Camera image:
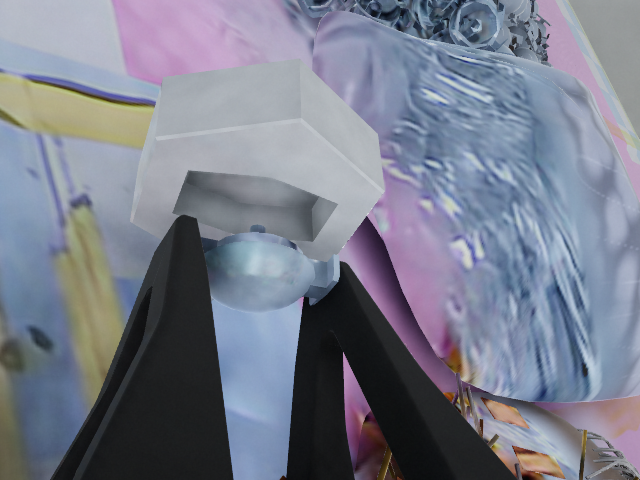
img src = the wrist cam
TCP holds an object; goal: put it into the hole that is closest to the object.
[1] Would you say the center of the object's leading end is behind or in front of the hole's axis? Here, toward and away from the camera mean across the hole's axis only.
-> in front
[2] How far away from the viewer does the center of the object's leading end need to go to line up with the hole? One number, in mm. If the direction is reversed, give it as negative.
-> 1.6
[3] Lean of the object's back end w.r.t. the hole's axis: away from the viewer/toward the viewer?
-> away
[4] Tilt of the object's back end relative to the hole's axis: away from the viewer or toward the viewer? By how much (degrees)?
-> away, 3°
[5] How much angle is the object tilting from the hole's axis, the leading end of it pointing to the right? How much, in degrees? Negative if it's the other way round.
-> 1
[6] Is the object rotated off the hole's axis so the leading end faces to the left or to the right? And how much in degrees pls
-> right, 1°
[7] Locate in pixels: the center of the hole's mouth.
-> (255, 208)
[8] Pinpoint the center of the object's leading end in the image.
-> (257, 229)
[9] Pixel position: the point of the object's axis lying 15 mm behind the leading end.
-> (255, 289)
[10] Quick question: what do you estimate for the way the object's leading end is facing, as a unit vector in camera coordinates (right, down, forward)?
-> [-0.01, -0.84, 0.54]
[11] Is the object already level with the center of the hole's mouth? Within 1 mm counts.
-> no
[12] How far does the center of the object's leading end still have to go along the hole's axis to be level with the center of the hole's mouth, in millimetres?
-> 6.9 mm
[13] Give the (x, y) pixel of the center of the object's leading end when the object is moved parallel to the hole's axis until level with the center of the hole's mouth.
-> (258, 204)
